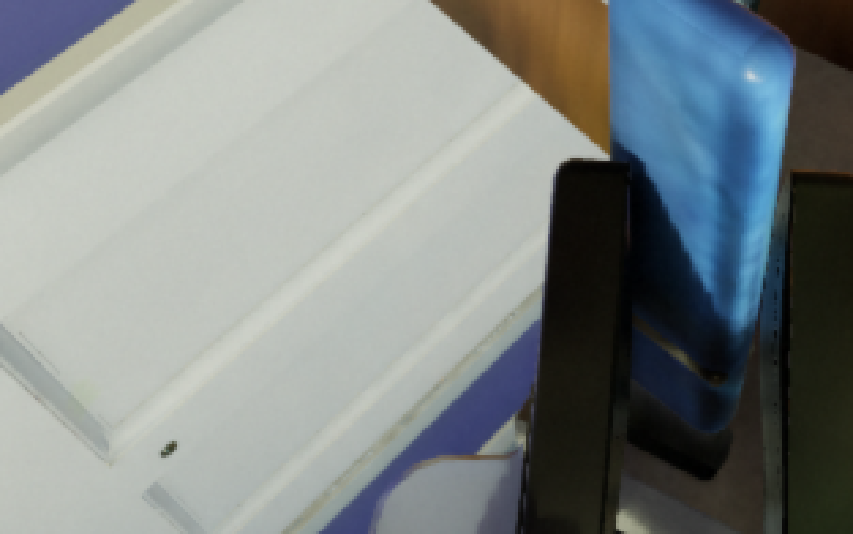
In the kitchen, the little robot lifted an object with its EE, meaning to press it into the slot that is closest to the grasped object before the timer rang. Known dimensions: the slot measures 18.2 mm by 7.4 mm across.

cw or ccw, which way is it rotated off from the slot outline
cw
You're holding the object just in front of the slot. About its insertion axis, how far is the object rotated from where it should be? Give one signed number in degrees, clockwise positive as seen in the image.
+15°
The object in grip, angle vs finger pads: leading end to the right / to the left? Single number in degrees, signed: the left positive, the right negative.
1
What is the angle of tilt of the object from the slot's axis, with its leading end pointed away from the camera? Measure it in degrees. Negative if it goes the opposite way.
-10
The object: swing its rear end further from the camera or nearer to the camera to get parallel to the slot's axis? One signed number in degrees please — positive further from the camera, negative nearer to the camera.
-10
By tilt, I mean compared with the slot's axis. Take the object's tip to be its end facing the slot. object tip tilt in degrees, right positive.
2
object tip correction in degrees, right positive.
-2
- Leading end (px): (669, 387)
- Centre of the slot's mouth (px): (659, 425)
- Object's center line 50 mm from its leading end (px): (702, 71)
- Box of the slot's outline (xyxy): [579, 367, 739, 485]
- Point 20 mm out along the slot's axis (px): (669, 364)
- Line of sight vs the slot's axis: 19°
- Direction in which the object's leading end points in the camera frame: [-0.10, 0.61, 0.79]
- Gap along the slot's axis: 13.6 mm
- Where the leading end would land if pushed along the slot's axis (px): (663, 427)
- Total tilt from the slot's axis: 10°
